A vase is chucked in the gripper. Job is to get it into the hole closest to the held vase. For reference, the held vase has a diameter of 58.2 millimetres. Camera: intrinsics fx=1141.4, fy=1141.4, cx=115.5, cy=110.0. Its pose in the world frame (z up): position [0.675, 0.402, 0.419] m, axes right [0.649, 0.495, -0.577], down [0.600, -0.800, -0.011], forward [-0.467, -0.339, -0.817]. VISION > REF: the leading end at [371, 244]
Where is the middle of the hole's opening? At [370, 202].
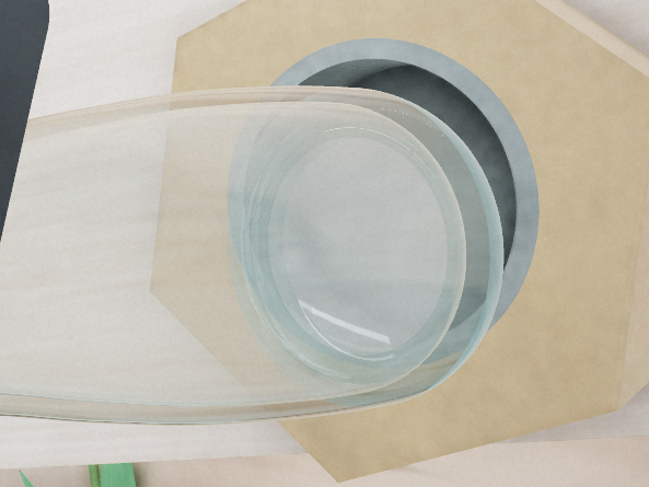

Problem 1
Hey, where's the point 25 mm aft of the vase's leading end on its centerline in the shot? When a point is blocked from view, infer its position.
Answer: [287, 250]
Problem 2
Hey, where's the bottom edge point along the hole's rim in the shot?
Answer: [399, 347]
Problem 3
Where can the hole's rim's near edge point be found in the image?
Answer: [513, 176]
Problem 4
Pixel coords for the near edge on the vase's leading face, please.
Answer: [505, 220]
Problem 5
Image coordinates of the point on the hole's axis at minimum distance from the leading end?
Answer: [333, 207]
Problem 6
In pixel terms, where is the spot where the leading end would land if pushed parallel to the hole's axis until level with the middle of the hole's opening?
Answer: [406, 237]
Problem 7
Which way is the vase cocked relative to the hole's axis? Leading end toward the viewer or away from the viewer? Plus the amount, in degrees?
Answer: 11.6 degrees toward
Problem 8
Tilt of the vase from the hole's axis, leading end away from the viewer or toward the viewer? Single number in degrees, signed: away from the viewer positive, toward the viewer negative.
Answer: -11.6
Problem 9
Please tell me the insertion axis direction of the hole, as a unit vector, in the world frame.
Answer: [0.00, 0.00, -1.00]
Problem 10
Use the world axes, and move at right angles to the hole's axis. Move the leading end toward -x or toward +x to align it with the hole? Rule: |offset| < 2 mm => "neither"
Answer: -x
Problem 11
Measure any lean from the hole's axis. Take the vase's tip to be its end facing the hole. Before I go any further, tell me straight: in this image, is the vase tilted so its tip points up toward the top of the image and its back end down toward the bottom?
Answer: No
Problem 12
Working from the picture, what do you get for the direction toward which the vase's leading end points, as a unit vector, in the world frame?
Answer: [0.19, 0.10, -0.98]
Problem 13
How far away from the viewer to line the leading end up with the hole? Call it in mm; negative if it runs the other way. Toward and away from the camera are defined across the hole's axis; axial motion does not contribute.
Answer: 6.1
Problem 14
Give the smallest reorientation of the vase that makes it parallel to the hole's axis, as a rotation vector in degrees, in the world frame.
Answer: [-6, 11, 0]
